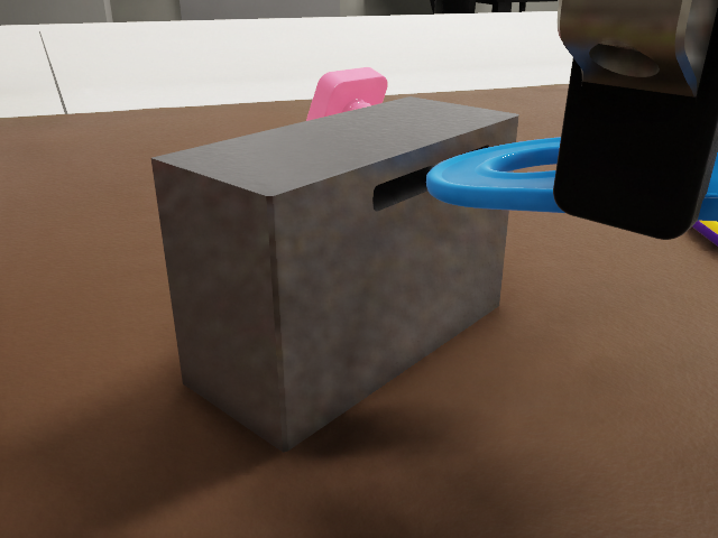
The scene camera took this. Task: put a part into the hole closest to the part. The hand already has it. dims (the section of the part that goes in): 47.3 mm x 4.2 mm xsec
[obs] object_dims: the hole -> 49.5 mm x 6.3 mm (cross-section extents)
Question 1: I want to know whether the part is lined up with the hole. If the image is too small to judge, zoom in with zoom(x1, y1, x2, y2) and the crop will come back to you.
zoom(250, 0, 580, 330)
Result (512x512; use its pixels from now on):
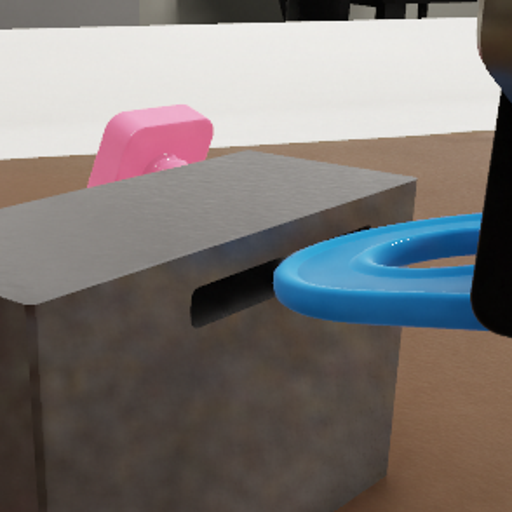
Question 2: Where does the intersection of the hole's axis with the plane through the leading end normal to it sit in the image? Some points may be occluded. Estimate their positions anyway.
[314, 278]
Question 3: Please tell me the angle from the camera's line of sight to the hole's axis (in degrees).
57.0 degrees
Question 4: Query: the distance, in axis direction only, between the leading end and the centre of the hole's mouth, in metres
0.0048 m
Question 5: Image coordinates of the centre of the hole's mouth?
[290, 272]
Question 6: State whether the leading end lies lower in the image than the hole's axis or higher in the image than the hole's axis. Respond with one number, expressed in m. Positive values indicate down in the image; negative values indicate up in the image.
-0.0024
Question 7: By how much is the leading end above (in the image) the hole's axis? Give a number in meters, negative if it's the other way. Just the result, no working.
0.0024
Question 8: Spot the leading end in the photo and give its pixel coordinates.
[304, 259]
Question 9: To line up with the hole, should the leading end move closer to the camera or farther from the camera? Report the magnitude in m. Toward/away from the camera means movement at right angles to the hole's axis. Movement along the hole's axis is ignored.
Farther, 0.0042 m
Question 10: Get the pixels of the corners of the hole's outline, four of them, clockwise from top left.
[190, 290], [373, 223], [370, 258], [190, 331]
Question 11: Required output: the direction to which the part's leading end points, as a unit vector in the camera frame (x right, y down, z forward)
[-0.74, -0.11, 0.66]
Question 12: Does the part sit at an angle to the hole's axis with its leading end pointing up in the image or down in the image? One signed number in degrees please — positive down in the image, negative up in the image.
10.5
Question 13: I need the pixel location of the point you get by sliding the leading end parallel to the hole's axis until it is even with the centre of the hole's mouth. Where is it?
[279, 254]
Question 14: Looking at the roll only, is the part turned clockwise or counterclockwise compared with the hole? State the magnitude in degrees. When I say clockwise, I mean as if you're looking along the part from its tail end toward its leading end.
Counterclockwise, 0.7 degrees
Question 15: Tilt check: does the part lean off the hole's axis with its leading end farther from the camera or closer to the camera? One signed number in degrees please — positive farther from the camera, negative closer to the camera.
2.9
